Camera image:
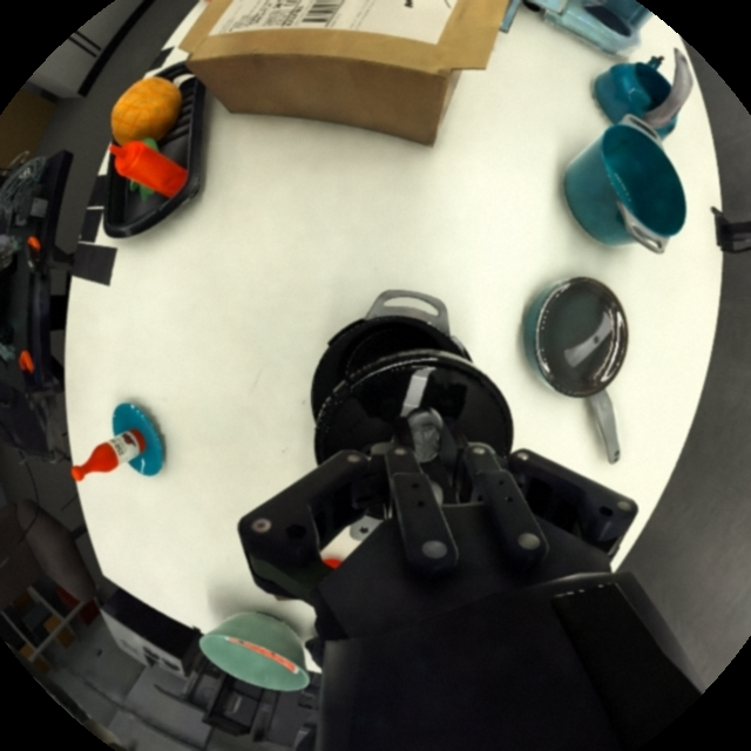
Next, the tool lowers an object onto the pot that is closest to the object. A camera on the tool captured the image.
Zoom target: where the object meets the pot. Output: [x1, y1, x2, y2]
[190, 260, 610, 680]
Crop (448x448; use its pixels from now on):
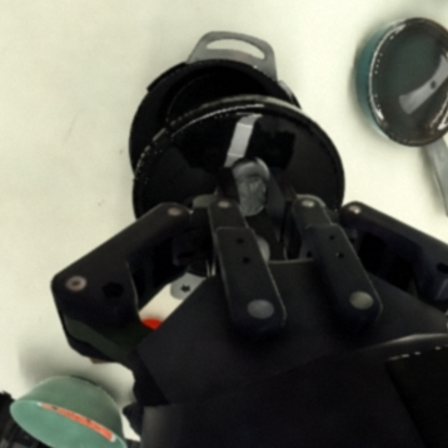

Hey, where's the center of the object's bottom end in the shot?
(239, 196)

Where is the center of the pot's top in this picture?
(217, 150)

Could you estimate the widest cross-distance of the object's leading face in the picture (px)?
206

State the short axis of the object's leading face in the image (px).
174

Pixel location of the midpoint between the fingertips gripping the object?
(247, 184)

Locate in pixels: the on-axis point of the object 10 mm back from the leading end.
(241, 205)

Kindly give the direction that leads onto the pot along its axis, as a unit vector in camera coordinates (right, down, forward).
[0.05, -0.18, 0.98]

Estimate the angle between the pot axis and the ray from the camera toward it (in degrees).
15

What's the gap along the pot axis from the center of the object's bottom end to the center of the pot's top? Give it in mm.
Hard to tell at this size: roughly 7 to 29 mm. A closer look would settle it.

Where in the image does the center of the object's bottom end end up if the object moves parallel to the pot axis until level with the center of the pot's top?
(237, 184)

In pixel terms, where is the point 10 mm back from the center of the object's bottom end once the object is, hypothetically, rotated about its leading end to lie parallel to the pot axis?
(241, 203)

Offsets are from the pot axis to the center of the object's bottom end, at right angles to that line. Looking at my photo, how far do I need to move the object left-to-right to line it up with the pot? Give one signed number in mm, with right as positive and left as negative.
-10.2 mm

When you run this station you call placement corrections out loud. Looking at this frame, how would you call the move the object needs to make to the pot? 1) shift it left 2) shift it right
1

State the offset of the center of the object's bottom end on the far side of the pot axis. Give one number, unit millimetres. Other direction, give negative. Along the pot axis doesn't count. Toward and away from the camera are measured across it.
23.6

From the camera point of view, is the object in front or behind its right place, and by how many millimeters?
Behind, 23.6 mm

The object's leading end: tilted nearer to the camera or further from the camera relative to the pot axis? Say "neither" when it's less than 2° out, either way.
Nearer

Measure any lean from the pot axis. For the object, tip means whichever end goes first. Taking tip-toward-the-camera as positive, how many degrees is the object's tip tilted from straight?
10 degrees
